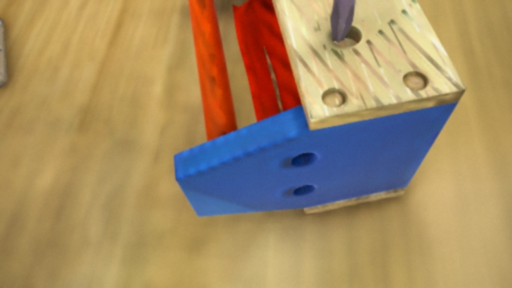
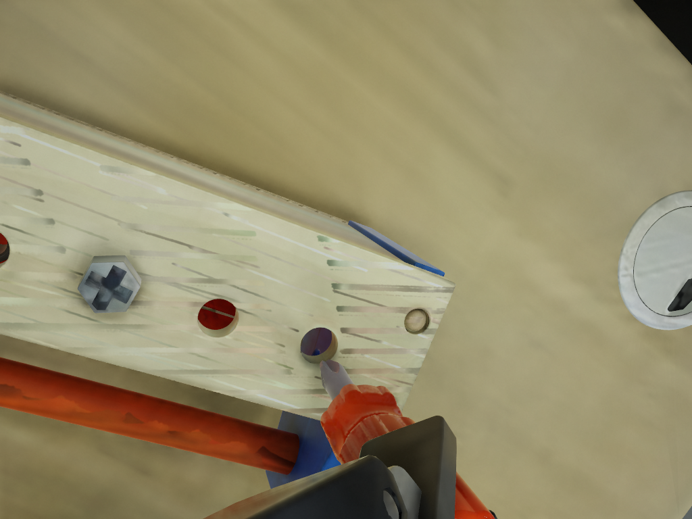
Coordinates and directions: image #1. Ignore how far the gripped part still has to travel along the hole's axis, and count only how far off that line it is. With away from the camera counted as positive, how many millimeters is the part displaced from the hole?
-6 mm

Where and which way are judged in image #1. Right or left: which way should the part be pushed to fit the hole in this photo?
It should be pushed to the right.

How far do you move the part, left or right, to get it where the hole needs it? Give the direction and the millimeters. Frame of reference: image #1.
4 mm right

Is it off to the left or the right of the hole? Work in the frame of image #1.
left

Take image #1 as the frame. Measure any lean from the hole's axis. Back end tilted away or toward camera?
away

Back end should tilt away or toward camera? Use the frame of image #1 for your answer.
toward
